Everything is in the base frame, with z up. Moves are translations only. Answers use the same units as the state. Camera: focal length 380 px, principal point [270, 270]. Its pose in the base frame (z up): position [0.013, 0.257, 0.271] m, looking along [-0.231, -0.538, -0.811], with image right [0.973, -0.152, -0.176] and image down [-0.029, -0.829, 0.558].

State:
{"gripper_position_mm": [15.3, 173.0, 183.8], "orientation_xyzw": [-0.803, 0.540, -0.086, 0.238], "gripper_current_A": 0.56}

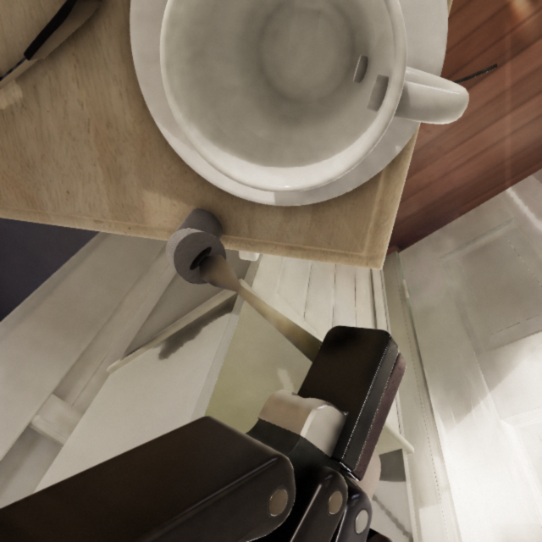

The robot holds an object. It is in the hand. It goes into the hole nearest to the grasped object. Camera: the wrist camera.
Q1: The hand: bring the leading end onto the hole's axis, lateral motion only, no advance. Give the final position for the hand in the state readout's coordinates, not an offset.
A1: [14.4, 174.4, 183.9]
